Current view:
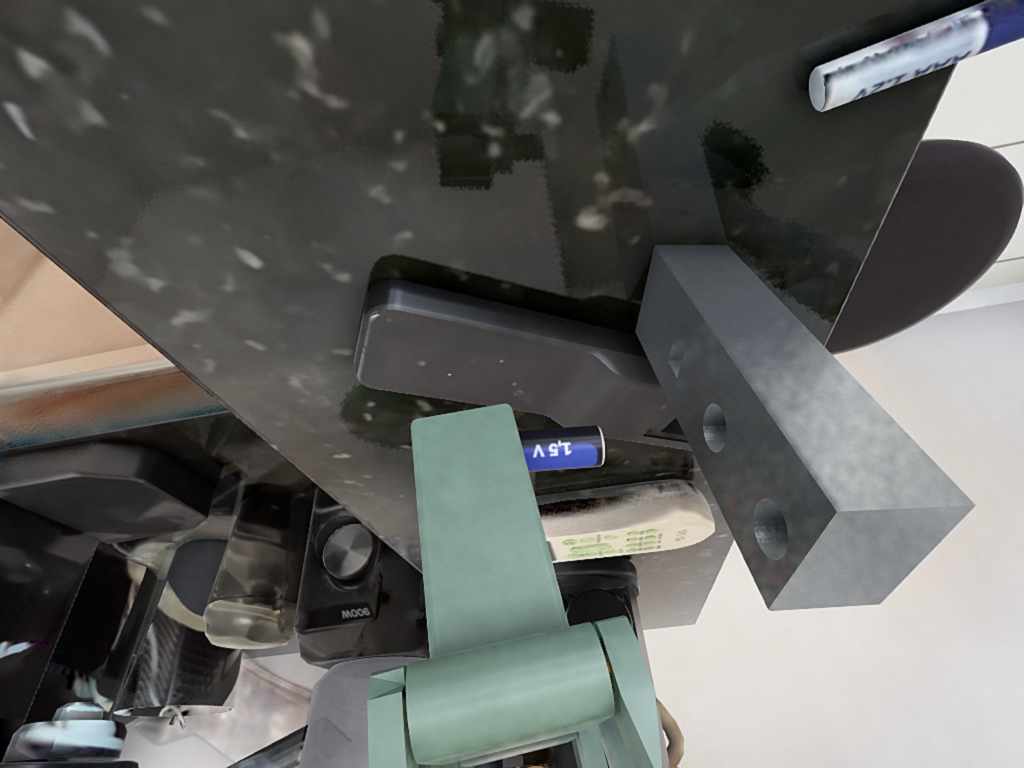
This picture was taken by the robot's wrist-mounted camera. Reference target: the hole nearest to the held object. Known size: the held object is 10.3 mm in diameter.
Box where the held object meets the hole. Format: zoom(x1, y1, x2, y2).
zoom(450, 300, 760, 610)
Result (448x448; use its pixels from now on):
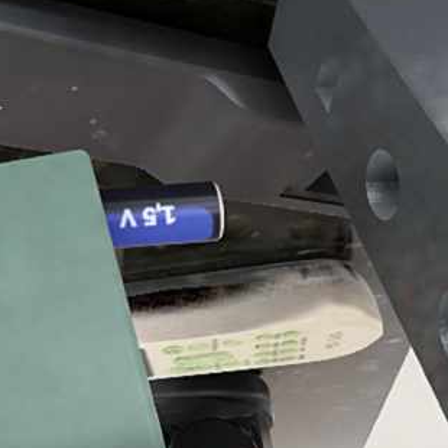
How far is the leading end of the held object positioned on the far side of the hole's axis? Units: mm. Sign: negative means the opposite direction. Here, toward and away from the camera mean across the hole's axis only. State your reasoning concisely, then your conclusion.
Leading end at [219, 210], hole at [381, 184]
Gap along the axis ≈ 28.8 mm
Pushed straight in, it lands at [379, 205]
Its miss has a component of 3.8 px further from the camera
Scale that way ≈ 2.68 px/mm
Offset = 3.8 / 2.68 = 1.4 mm
So: 1.4
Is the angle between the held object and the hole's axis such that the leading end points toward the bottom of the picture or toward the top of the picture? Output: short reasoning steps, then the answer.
Leading end at [219, 210]
10 mm back along its center line: [161, 214]
If it were straight, that would be at [161, 212]
The difference has a component of 2.4 px toward the bottom of the picture
At about 5.85 px/mm, that's 2.4 / 5.85 = 0.4 mm
Its rear end leans asin(0.4 / 10) = 2° that way, so its leading end points toward the top of the picture
So: Up
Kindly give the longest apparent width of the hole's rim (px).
71
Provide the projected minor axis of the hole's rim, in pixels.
33
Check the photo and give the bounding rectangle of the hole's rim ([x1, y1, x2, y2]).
[365, 149, 399, 220]
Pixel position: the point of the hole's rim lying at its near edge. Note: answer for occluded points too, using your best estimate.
[399, 183]
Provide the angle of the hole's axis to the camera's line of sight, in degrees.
64
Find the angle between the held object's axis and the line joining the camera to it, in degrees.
78
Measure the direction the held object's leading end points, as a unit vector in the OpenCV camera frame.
[1.00, -0.07, 0.04]
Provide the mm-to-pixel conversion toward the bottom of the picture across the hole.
5.8
